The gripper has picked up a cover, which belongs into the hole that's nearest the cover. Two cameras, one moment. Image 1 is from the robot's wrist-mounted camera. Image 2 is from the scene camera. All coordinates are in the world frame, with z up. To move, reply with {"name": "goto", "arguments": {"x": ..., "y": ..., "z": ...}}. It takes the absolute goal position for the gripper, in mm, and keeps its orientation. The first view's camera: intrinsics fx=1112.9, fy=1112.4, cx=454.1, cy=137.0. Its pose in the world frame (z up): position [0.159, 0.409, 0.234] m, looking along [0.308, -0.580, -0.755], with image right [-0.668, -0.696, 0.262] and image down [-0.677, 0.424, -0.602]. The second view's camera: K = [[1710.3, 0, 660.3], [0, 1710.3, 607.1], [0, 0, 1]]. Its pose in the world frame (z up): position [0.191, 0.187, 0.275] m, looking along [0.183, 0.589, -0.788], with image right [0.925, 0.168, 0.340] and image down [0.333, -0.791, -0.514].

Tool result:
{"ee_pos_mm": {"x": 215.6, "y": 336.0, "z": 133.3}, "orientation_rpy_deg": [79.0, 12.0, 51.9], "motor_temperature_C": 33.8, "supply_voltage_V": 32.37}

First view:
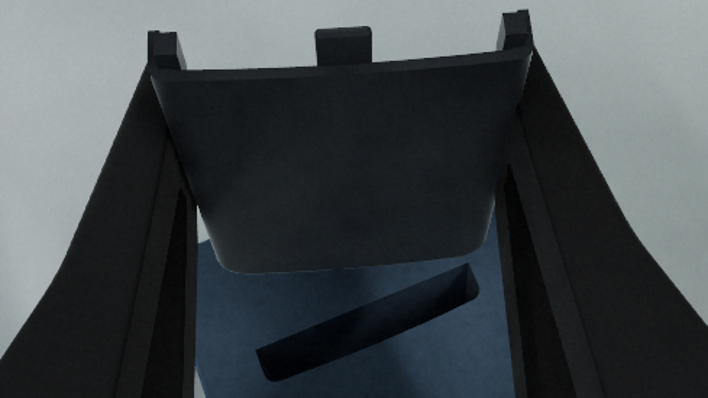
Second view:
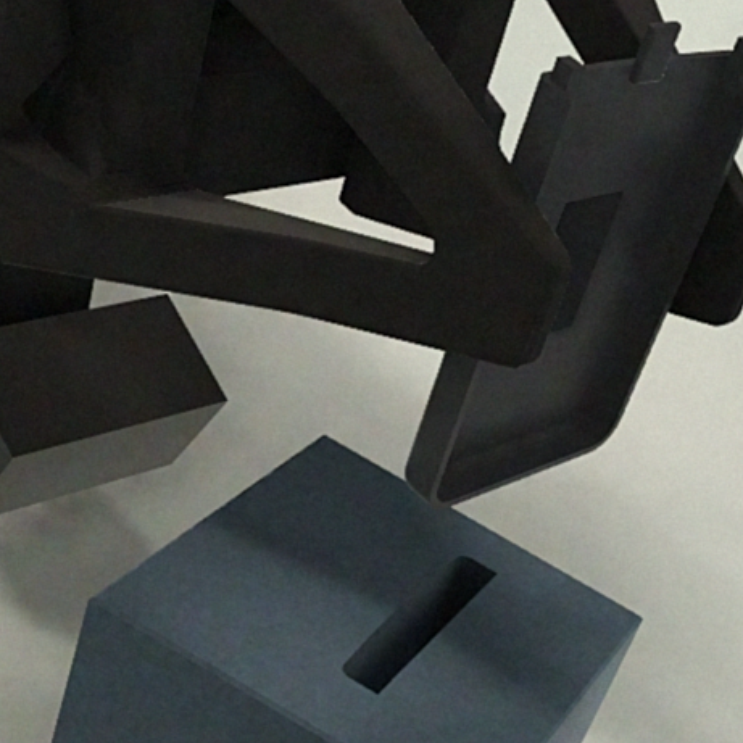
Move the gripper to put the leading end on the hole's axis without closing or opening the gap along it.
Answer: {"name": "goto", "arguments": {"x": 212.9, "y": 337.0, "z": 132.9}}
